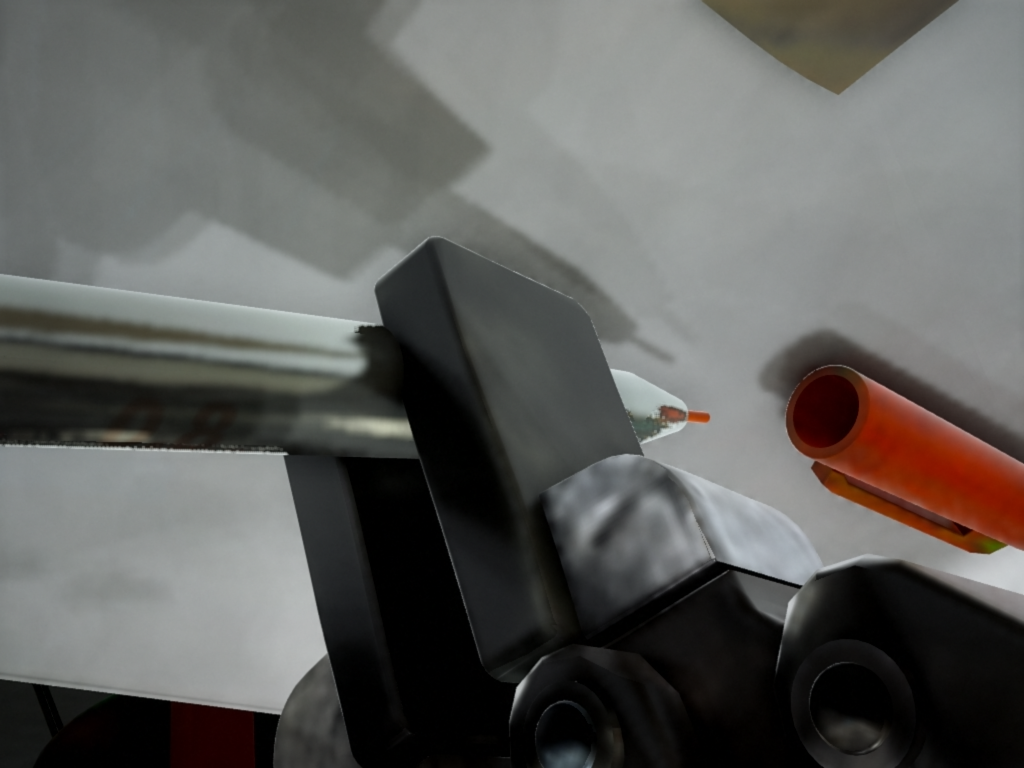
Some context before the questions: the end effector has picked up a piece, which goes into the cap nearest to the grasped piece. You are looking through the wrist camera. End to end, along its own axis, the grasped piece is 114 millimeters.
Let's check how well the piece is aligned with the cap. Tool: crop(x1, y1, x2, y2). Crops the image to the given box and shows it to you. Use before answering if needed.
crop(590, 190, 1020, 620)
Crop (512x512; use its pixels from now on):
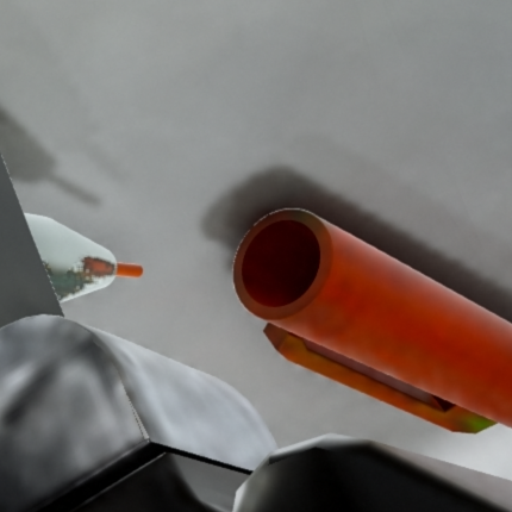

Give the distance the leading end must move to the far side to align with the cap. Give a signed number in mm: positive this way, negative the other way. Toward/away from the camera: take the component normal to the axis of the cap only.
-4.3

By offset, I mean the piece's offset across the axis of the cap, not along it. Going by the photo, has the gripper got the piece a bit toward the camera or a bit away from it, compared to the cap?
A bit away from the camera, 4.3 mm.
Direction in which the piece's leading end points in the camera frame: [0.59, 0.06, 0.80]

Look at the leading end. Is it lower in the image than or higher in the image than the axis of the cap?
Lower
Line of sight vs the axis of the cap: 37 degrees

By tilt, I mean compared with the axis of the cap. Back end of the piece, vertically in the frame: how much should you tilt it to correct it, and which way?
8°, up

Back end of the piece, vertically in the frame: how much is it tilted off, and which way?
8°, down
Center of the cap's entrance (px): (280, 263)

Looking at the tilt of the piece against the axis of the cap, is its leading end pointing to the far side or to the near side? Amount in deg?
16 degrees to the far side

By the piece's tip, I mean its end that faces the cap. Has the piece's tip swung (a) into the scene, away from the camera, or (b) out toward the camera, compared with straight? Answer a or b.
a
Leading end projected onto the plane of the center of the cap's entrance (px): (222, 308)
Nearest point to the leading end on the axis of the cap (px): (196, 221)
